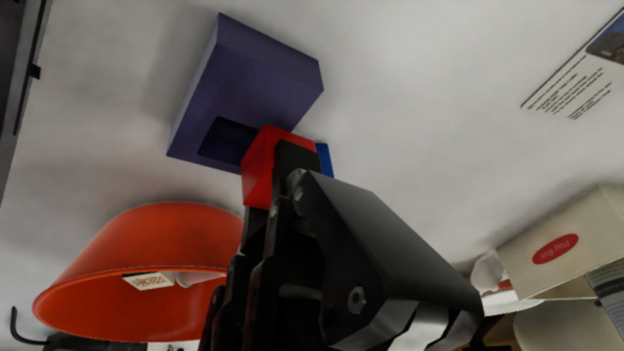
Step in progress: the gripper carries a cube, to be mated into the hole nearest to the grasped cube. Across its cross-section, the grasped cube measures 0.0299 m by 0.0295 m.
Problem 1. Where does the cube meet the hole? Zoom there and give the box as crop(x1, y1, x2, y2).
crop(150, 20, 390, 260)
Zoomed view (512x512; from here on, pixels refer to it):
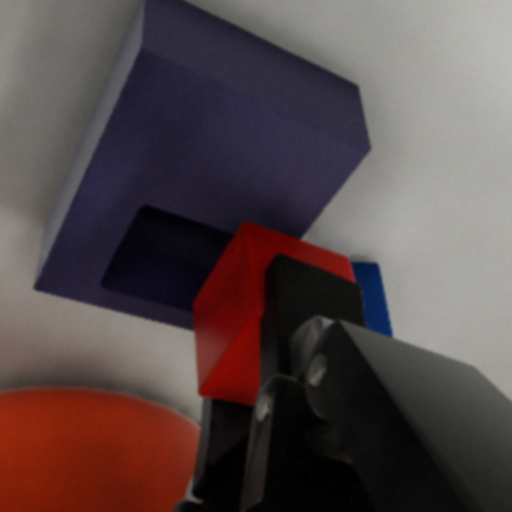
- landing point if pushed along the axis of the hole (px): (269, 266)
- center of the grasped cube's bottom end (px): (270, 279)
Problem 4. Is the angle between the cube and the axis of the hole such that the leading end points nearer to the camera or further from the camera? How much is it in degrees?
further, 6°
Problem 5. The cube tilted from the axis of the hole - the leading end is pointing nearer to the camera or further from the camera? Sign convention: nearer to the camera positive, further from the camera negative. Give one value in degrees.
-6
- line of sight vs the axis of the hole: 48°
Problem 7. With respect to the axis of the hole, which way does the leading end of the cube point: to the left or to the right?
left
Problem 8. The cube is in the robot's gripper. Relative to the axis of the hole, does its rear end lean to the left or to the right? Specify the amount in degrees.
right, 3°
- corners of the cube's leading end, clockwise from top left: (243, 217), (351, 256), (292, 332), (189, 303)
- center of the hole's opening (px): (180, 266)
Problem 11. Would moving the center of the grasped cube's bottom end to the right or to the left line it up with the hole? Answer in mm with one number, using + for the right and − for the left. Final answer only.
-21.7
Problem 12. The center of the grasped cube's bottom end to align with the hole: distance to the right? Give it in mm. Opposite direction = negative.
-21.7
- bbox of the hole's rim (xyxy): [96, 202, 266, 318]
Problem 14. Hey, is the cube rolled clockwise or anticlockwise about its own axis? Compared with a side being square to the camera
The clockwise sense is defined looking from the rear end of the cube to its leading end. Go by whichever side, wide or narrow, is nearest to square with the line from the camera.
clockwise
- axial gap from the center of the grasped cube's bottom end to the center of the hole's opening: 4.3 mm
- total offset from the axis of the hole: 21.7 mm
